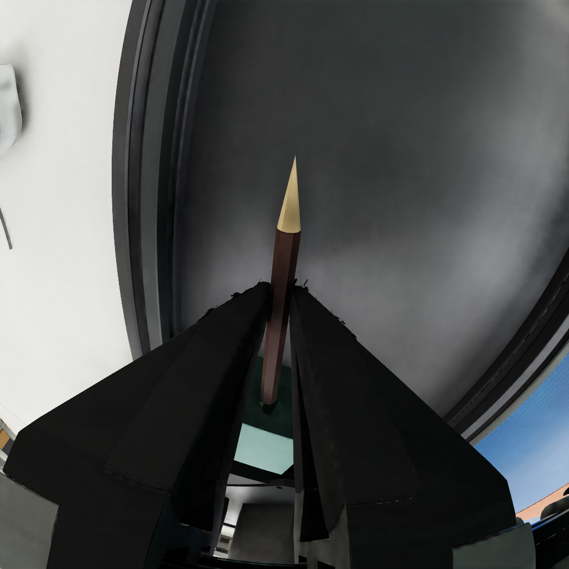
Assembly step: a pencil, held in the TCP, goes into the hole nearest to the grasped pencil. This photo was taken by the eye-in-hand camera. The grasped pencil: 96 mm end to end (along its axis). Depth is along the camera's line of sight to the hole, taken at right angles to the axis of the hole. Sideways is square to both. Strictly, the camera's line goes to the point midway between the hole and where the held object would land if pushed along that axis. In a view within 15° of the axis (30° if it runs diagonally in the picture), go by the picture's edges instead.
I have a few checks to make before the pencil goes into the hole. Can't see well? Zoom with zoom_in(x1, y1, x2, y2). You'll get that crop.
zoom_in(220, 350, 320, 450)
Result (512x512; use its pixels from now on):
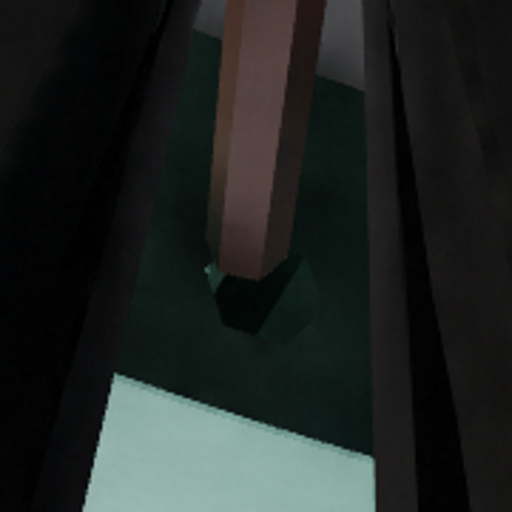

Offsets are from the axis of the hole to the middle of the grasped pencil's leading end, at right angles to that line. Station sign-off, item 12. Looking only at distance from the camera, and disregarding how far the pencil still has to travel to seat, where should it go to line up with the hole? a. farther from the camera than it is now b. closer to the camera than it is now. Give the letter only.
b

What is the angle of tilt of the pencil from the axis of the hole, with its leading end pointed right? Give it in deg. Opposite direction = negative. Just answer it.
12

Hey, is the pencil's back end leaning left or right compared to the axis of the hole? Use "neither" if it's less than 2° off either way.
Left
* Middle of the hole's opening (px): [265, 289]
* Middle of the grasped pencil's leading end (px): [245, 250]
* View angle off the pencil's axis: 36°
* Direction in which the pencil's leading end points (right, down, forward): [-0.11, 0.84, 0.53]
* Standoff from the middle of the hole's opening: 0.07 cm
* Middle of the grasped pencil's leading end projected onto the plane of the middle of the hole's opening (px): [243, 254]
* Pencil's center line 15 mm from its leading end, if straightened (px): [299, 152]
